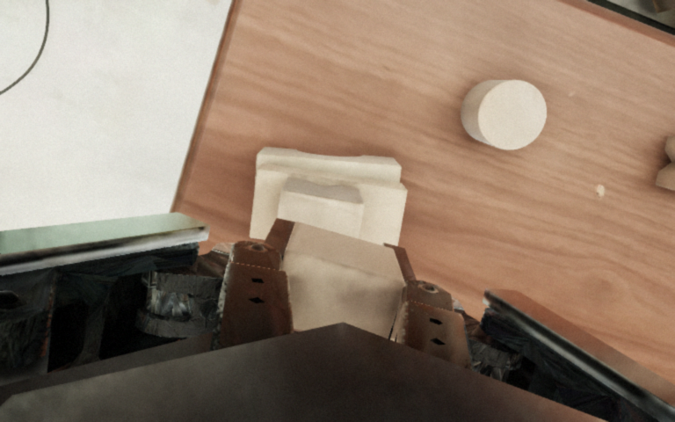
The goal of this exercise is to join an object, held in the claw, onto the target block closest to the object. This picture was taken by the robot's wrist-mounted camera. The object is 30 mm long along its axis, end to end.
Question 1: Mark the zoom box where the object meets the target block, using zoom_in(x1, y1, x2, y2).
zoom_in(200, 172, 450, 422)
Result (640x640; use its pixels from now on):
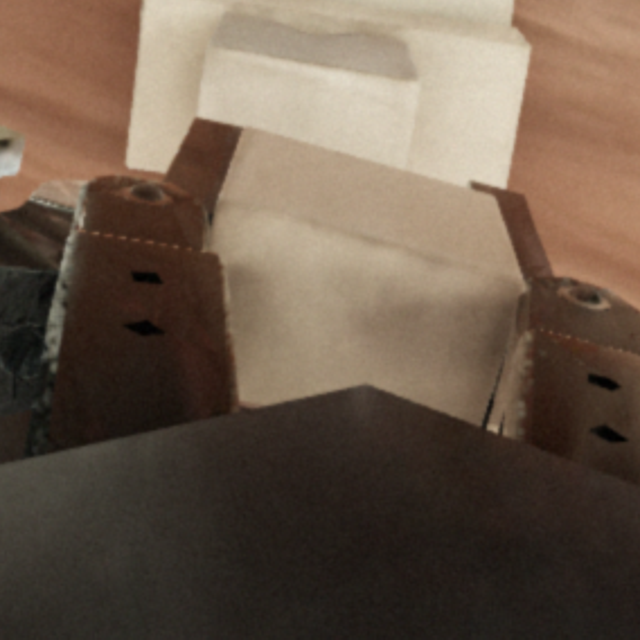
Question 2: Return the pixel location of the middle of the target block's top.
(297, 167)
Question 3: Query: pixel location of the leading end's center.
(336, 278)
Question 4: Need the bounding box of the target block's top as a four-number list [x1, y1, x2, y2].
[173, 44, 424, 286]
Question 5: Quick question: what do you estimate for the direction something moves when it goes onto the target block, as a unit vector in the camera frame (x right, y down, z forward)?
[-0.02, -0.22, 0.98]
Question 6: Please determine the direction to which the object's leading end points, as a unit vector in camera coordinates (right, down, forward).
[0.00, -0.20, 0.98]
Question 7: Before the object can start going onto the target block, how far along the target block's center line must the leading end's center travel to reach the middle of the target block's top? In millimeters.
34.9 mm
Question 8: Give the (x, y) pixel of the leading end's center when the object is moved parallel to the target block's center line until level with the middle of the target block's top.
(334, 190)
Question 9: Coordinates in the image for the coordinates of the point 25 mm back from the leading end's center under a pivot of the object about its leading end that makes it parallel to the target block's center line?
(338, 368)
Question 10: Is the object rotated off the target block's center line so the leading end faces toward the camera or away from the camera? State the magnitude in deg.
away, 1°
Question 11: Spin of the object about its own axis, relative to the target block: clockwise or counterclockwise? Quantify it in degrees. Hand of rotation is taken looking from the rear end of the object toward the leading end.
clockwise, 6°
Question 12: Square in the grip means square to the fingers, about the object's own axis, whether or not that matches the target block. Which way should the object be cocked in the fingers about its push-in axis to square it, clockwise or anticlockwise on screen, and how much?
anticlockwise, 3°
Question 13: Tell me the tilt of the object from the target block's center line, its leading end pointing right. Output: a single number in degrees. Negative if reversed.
1
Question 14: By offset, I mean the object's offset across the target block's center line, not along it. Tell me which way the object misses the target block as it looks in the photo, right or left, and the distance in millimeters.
Right, 5.1 millimeters
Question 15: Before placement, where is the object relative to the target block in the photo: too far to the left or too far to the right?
It's too far to the right.
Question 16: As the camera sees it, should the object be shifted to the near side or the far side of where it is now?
the near side
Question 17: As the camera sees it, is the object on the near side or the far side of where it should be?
the far side
